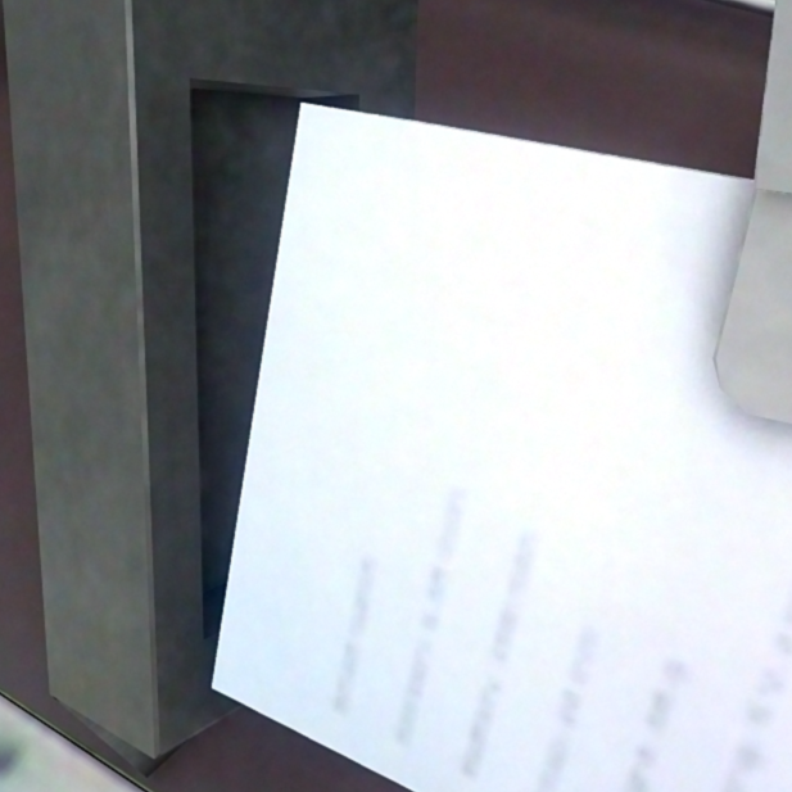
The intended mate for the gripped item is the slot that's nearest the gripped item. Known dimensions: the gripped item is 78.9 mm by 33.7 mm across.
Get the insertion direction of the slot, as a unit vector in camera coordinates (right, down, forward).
[-0.76, -0.15, 0.63]

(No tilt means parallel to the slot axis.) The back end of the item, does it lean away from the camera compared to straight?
Yes

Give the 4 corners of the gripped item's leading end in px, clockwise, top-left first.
(301, 102), (416, 120), (326, 597), (211, 687)

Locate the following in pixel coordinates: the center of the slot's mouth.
(283, 359)

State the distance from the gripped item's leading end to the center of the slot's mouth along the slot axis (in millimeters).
13

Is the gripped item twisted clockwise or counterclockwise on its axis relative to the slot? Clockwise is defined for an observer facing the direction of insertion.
Clockwise

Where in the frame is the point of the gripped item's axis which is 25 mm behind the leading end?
(480, 452)

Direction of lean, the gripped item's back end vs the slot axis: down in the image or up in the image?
Down

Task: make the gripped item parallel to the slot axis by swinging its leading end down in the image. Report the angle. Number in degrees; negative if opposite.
6

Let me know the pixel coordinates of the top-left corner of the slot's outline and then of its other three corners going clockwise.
(189, 78), (359, 94), (352, 565), (203, 640)

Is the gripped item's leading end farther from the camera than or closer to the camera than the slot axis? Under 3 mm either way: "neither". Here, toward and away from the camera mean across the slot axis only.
Closer

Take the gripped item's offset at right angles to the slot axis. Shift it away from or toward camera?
Away

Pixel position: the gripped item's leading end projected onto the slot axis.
(350, 372)

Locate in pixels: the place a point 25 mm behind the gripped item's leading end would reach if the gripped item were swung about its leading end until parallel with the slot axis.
(467, 430)

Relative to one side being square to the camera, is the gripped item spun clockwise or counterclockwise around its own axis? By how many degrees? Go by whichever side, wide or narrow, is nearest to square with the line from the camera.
19° counterclockwise

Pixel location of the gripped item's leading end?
(316, 398)

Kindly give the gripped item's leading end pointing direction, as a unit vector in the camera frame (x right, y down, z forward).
[-0.86, -0.28, 0.43]

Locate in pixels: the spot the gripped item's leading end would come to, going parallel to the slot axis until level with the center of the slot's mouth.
(248, 383)
